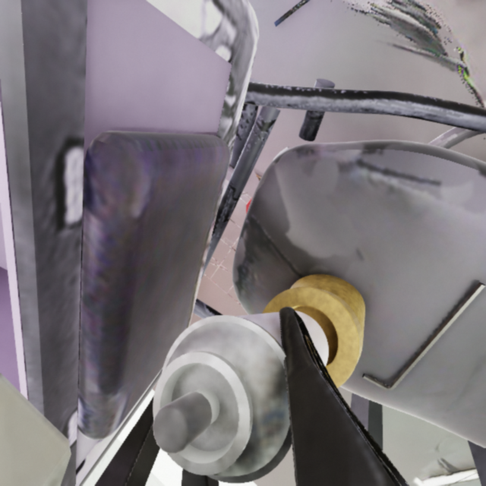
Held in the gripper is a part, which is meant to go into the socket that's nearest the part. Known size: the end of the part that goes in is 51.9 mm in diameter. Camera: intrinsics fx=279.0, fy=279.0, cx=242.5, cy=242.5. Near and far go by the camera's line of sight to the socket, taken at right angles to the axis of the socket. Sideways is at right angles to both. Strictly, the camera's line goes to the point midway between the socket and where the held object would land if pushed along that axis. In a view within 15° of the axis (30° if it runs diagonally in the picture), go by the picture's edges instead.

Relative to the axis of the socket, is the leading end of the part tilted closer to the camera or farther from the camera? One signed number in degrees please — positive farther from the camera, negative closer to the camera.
5

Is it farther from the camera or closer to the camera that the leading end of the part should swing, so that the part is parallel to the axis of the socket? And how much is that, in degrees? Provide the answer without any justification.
Closer, 5 degrees

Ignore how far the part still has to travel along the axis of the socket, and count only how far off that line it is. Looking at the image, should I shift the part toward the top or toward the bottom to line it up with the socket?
Shift it toward the top of the image.

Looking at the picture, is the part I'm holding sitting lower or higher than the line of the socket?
lower

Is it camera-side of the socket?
No.

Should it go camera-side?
Yes.

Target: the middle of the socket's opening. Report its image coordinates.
[304, 338]

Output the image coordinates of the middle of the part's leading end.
[292, 346]

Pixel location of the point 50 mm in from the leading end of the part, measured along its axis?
[274, 358]

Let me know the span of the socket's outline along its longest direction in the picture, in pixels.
70 px

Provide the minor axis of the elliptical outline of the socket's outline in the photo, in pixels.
62 px

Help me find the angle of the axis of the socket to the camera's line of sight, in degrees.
16 degrees

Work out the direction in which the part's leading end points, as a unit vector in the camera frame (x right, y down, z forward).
[0.36, 0.20, 0.91]

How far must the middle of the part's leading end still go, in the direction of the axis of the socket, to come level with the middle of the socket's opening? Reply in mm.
Unclear at this size: about 10 to 36 mm. A closer look would settle it.

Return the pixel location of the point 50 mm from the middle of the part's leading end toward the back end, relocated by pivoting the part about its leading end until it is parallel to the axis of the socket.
[266, 358]

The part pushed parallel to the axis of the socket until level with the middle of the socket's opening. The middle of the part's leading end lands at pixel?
[300, 342]
